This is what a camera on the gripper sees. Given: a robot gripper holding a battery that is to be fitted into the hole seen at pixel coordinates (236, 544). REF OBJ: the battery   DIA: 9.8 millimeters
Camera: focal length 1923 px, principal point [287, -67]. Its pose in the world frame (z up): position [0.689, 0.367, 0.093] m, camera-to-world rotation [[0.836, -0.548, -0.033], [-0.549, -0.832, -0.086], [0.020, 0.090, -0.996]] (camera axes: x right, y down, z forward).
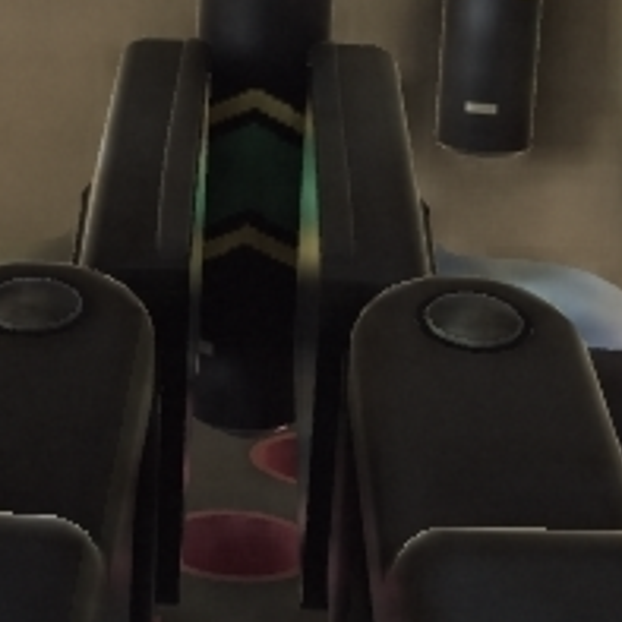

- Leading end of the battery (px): [243, 428]
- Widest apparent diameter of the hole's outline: 148 px
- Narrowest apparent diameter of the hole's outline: 60 px
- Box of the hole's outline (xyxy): [162, 515, 310, 576]
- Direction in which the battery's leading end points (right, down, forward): [-0.05, 0.99, 0.15]
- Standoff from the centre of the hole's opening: 5.9 mm
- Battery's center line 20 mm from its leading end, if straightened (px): [263, 164]
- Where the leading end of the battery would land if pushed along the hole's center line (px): [238, 505]

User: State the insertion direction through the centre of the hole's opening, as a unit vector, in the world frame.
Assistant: [-0.61, -0.79, 0.00]

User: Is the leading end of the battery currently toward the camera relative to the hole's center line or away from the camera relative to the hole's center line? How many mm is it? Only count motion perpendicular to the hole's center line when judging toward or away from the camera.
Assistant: 7.2 mm away

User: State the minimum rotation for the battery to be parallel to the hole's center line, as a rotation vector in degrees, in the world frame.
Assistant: [-3, 2, -1]

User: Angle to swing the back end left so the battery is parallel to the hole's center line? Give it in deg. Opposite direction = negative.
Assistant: -1

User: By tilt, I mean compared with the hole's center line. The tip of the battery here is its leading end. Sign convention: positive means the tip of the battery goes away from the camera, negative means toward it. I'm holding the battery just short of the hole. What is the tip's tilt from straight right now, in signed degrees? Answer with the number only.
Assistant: 4

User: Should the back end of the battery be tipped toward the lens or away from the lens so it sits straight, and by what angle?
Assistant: Away from the lens, 4°

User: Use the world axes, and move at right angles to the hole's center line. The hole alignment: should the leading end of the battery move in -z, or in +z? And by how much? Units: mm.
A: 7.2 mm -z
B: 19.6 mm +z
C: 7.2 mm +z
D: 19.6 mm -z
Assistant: C
